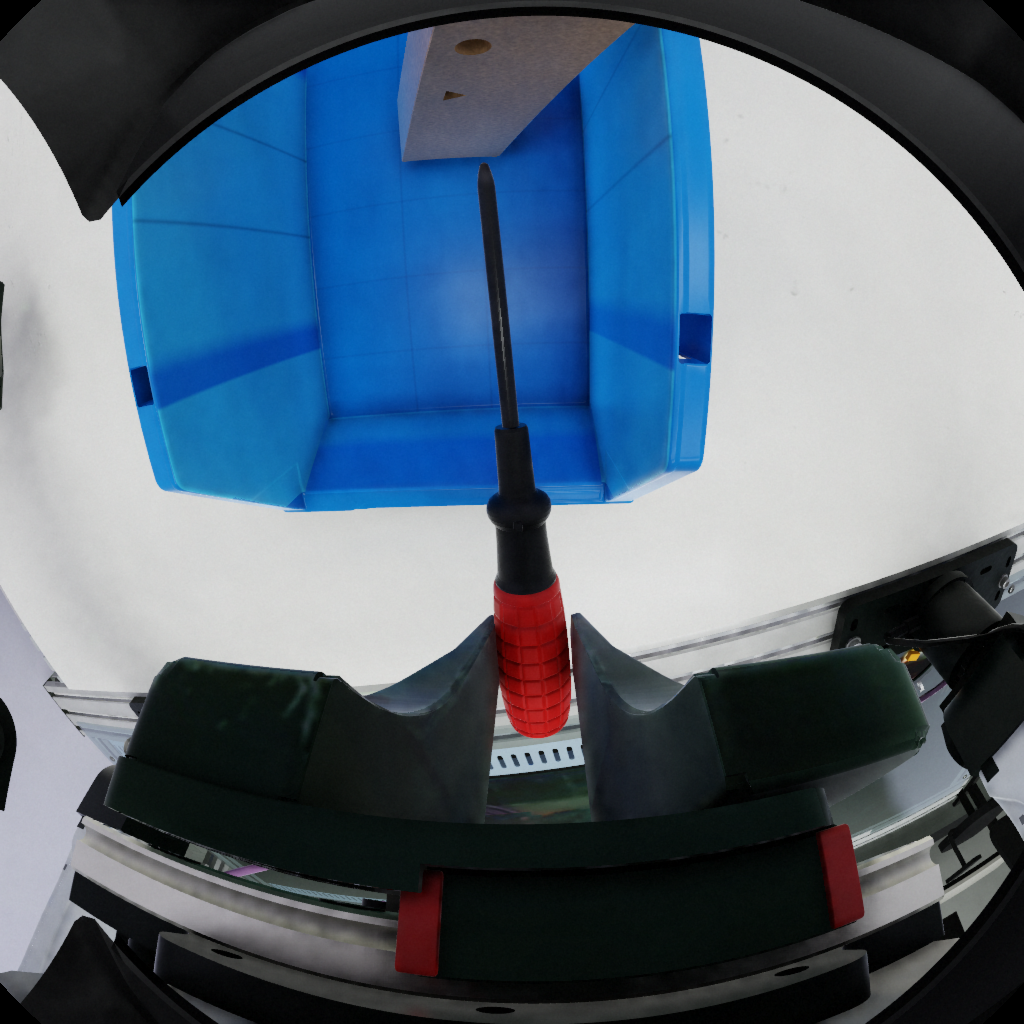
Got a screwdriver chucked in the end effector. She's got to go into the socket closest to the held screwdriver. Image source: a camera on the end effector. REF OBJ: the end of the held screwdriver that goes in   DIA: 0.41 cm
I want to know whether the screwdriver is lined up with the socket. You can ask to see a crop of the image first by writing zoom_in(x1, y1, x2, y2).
zoom_in(310, 0, 640, 330)
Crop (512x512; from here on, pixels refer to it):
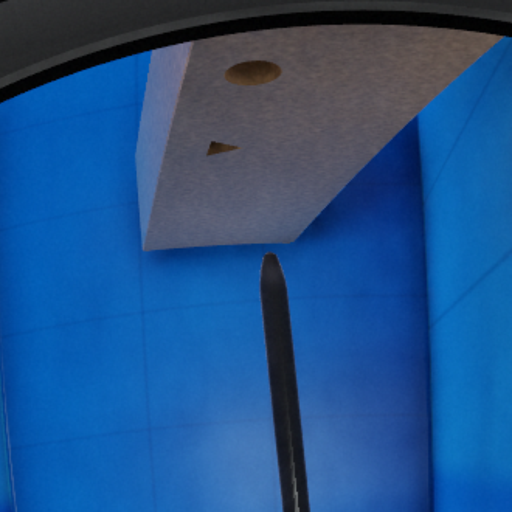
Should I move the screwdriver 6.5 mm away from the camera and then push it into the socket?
No. That move goes the wrong way. Tilt the screwdriver's tail end 3° away from the camera, pivoting on its leading end. Move the screwdriver 6.5 mm towards the camera. Then slide it straight in.
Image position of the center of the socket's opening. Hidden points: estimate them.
(253,73)
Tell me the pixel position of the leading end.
(269,253)
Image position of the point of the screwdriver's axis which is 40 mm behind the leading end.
(295,503)
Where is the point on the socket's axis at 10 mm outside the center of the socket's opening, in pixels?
(257,126)
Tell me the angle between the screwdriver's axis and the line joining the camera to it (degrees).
71°
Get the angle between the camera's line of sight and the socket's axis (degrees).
60°
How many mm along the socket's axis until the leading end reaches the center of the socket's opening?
29.5 mm
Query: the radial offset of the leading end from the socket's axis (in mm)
6.5 mm
